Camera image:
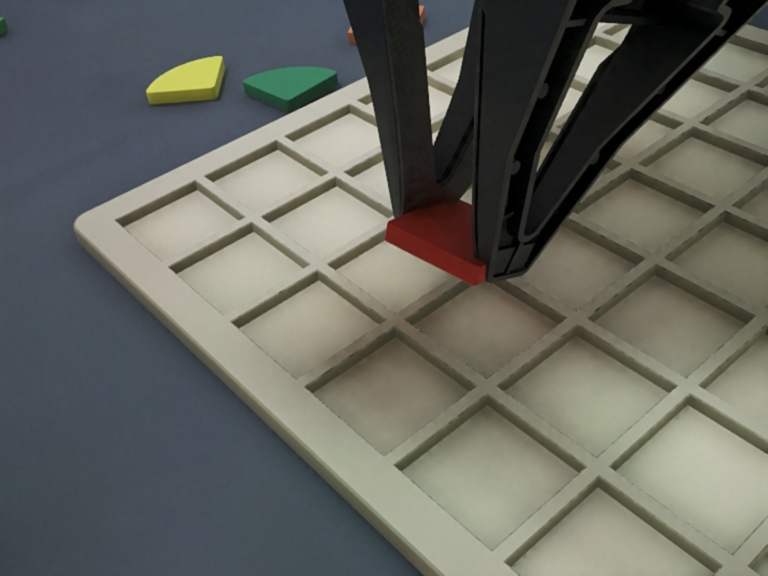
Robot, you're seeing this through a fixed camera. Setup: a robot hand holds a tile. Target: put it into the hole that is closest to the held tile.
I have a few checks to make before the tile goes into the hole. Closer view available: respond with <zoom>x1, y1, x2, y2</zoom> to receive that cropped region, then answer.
<zoom>290, 130, 660, 500</zoom>
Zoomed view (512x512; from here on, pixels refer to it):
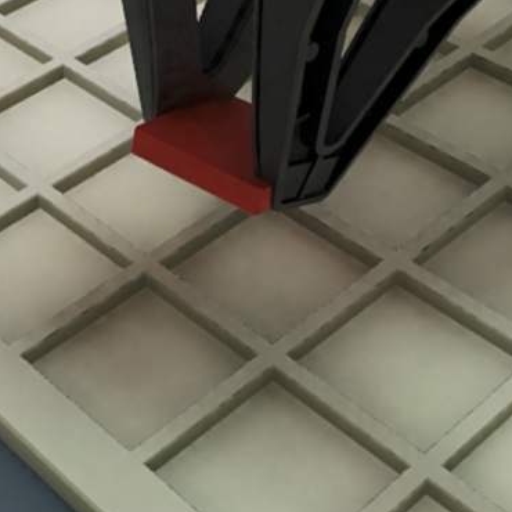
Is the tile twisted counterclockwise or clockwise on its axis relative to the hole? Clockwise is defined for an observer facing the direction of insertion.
counterclockwise
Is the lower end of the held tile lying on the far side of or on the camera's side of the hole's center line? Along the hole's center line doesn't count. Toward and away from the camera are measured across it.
far side
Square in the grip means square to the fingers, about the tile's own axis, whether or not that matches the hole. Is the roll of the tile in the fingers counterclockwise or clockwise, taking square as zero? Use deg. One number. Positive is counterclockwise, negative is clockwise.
+11
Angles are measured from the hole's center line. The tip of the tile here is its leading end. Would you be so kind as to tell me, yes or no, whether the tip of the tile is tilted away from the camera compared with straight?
No
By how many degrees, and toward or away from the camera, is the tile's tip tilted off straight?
12 degrees, toward the camera.
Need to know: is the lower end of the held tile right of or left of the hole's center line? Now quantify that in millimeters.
5 mm left
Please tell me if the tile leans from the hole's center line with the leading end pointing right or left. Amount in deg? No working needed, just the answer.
12 deg left
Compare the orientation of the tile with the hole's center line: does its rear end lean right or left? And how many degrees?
12 deg right
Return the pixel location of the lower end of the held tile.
(235, 162)
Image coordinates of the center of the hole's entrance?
(269, 261)
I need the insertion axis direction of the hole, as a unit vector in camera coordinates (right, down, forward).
[0.08, 0.75, 0.66]
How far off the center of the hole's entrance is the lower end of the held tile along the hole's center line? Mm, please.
16 mm
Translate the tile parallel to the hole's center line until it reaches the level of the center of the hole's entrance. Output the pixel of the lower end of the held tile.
(237, 236)
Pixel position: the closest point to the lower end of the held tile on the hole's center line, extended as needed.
(269, 187)
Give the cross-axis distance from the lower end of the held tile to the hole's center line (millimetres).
8
